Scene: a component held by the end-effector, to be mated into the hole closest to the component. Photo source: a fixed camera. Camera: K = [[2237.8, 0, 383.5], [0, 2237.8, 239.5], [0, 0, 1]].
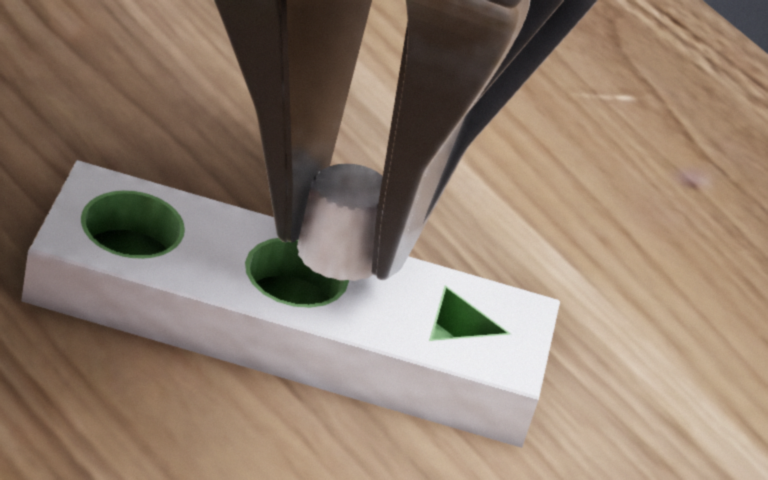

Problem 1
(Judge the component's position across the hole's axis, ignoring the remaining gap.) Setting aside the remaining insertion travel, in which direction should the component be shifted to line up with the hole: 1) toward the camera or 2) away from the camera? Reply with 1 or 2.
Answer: 2
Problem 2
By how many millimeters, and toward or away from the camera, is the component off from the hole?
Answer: 3.1 mm toward the camera.
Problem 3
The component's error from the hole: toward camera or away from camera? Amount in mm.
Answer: Toward camera, 3.1 mm.
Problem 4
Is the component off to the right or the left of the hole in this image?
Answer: The right
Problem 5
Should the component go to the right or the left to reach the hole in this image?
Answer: The left
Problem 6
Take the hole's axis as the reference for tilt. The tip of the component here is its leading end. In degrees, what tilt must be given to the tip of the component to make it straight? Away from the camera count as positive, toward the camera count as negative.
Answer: +2°
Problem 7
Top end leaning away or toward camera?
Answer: away
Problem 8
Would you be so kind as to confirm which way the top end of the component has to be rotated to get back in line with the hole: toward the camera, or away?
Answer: Toward
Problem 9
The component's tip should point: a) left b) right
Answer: a
